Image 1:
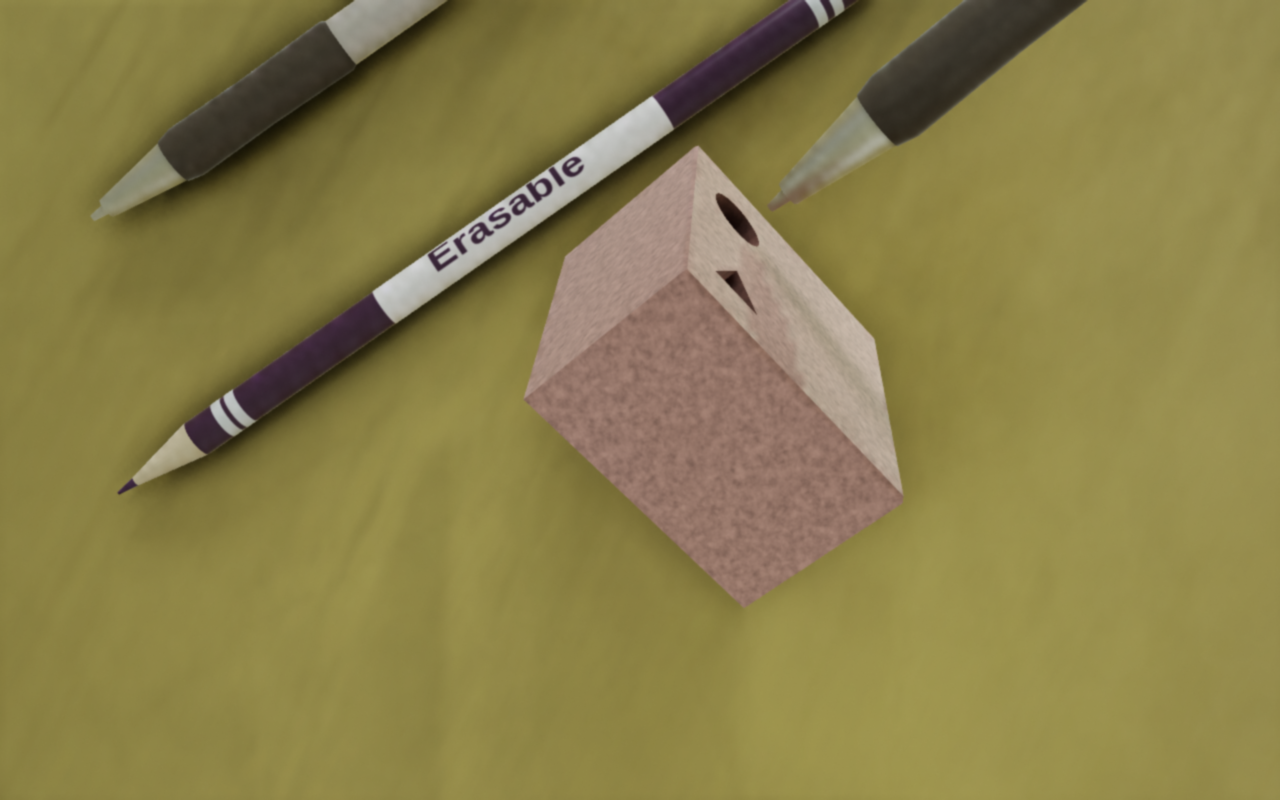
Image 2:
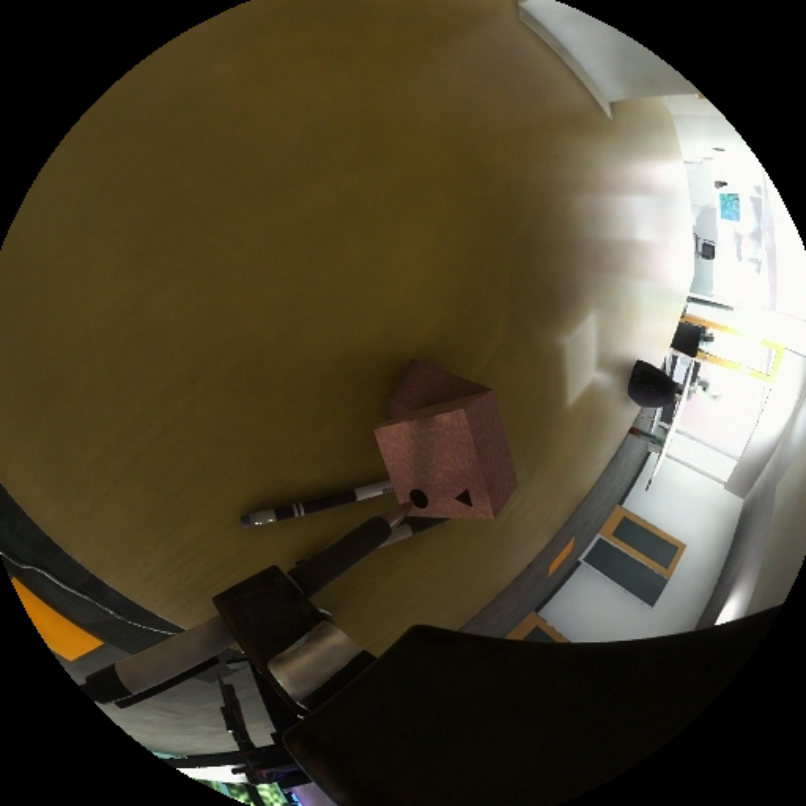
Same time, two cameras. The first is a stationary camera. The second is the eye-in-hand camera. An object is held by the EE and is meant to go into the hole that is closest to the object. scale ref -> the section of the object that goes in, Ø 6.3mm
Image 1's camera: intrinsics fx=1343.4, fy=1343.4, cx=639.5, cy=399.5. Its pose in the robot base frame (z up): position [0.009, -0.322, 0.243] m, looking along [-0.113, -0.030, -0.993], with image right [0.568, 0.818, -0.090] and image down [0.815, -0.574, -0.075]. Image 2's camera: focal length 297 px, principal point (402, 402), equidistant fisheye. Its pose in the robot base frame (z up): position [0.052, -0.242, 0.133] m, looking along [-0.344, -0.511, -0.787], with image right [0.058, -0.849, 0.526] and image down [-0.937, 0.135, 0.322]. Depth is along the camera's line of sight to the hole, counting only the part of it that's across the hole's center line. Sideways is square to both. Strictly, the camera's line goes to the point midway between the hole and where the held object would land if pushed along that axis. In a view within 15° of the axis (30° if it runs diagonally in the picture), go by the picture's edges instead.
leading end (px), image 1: (769, 208)
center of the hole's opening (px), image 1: (737, 219)
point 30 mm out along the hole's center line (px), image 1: (911, 79)
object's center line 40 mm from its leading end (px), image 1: (1010, 9)
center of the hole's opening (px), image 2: (418, 498)
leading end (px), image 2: (413, 501)
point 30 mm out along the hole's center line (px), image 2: (368, 537)
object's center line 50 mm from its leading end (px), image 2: (313, 576)
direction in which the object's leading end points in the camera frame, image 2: [0.62, -0.25, 0.75]
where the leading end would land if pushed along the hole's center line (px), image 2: (420, 496)
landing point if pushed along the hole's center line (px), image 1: (743, 229)

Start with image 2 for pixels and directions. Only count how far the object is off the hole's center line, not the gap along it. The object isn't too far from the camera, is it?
No, it isn't.

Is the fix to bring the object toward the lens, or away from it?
Away from the lens, 1.8 mm.

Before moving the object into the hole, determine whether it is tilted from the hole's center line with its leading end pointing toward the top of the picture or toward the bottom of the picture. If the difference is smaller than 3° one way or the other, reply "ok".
ok

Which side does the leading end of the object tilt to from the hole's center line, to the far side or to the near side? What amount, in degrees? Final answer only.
near side, 1°

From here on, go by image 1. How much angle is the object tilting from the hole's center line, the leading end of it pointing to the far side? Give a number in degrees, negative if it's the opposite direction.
0
